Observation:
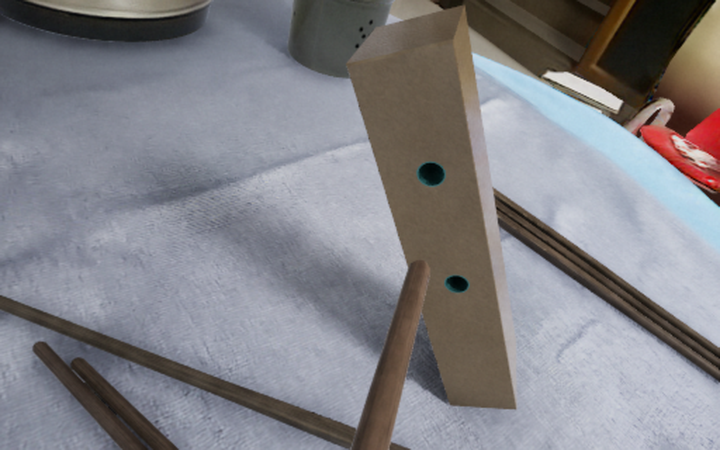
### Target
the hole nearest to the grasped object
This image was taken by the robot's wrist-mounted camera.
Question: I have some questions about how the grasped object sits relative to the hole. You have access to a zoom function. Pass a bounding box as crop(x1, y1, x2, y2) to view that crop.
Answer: crop(300, 100, 570, 370)
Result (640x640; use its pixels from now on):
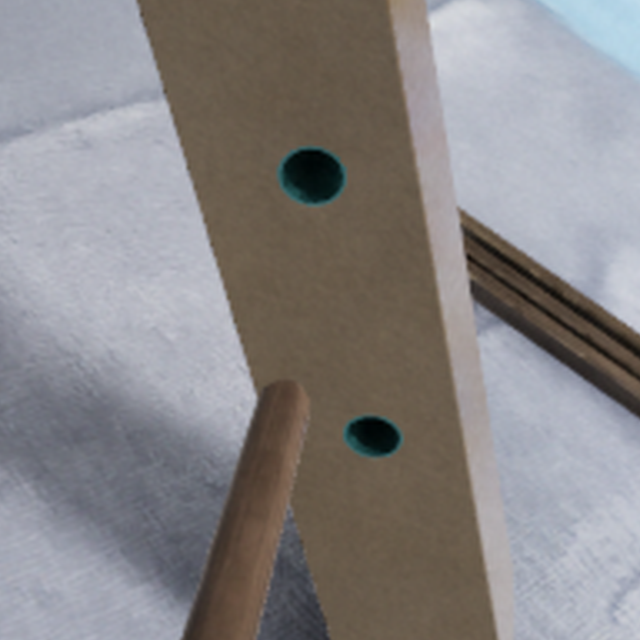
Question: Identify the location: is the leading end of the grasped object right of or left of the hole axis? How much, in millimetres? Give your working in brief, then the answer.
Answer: Leading end at (286, 393), hole at (311, 176)
Gap along the axis ≈ 37.4 mm
Pushed straight in, it lands at (336, 171)
Its miss has a component of 22.9 px right
Scale that way ≈ 8.94 px/mm
Offset = 22.9 / 8.94 = 2.6 mm
Answer: 2.6 mm right
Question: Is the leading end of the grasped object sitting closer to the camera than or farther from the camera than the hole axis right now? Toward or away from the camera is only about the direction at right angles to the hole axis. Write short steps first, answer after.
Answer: Leading end at (286, 393), hole at (311, 176)
Gap along the axis ≈ 37.4 mm
Pushed straight in, it lands at (336, 171)
Its miss has a component of 10.5 px closer to the camera
Scale that way ≈ 7.64 px/mm
Offset = 10.5 / 7.64 = 1.4 mm
Answer: Closer
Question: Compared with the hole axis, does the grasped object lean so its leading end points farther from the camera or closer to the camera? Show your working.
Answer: If it were straight, the grasped object would be seen about 43° from end-on
It's seen about 40° from end-on
Its rear end leans 43 - 40 = 3° closer to the camera, so its leading end points farther from the camera
Answer: Farther
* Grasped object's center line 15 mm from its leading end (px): (252, 516)
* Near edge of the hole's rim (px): (318, 150)
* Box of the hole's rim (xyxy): [280, 149, 343, 203]
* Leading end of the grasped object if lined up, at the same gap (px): (255, 397)
